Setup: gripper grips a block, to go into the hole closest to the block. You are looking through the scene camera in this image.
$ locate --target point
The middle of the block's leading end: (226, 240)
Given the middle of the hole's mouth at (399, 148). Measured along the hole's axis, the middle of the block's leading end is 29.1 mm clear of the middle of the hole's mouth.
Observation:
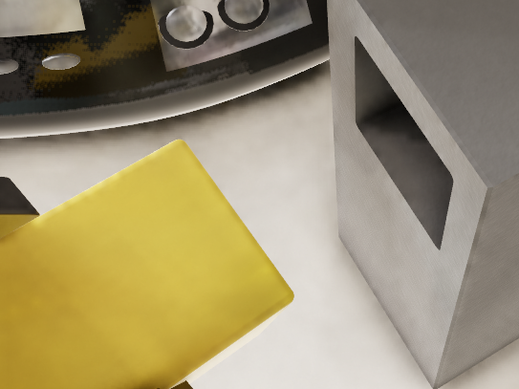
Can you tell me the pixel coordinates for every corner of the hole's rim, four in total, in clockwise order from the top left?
(354, 32), (454, 178), (439, 252), (355, 123)

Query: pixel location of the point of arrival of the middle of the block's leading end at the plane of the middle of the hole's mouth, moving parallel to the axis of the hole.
(400, 150)

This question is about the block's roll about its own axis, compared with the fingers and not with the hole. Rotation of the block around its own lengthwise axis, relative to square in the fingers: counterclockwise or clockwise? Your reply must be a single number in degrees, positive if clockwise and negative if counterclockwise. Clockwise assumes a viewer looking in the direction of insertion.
1

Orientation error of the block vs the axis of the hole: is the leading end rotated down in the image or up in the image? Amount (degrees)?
5° up

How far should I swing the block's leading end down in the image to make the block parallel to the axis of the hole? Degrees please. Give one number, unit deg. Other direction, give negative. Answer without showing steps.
5

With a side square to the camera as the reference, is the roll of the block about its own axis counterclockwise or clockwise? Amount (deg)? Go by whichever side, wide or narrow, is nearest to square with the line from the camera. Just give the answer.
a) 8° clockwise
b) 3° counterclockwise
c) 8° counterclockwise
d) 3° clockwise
c

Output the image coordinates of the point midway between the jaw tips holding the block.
(43, 352)

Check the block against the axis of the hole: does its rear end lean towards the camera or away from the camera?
towards

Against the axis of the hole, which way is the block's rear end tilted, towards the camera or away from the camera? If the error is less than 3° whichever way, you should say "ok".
towards

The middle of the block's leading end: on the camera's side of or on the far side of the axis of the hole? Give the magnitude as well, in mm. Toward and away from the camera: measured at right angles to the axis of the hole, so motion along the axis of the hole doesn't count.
0.3 mm to the camera's side

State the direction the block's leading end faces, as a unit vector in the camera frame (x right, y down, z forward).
[0.71, -0.49, 0.50]

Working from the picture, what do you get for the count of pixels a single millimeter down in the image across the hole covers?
6.5

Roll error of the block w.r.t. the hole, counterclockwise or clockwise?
clockwise
